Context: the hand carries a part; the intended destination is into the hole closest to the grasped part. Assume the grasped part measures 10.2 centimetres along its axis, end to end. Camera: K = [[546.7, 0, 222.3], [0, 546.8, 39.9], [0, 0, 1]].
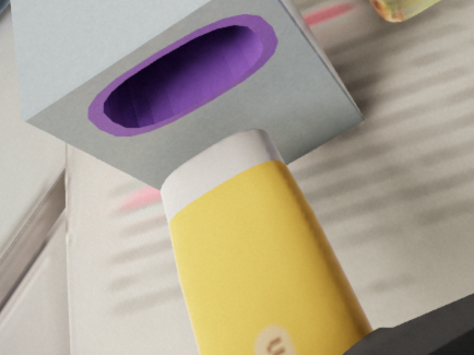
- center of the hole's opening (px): (183, 79)
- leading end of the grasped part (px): (214, 160)
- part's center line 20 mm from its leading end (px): (247, 247)
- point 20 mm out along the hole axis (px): (215, 169)
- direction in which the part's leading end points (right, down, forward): [-0.31, -0.64, 0.70]
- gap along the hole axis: 7.6 mm
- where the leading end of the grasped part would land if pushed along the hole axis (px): (203, 130)

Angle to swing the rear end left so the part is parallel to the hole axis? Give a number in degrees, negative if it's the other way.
1

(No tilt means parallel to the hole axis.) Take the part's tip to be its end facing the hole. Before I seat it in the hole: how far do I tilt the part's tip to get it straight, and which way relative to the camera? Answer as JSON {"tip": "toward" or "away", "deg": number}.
{"tip": "toward", "deg": 4}

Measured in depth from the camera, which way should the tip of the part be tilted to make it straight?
Toward the camera

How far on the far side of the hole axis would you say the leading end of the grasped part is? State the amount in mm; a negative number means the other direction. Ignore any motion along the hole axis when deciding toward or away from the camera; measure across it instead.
19.3
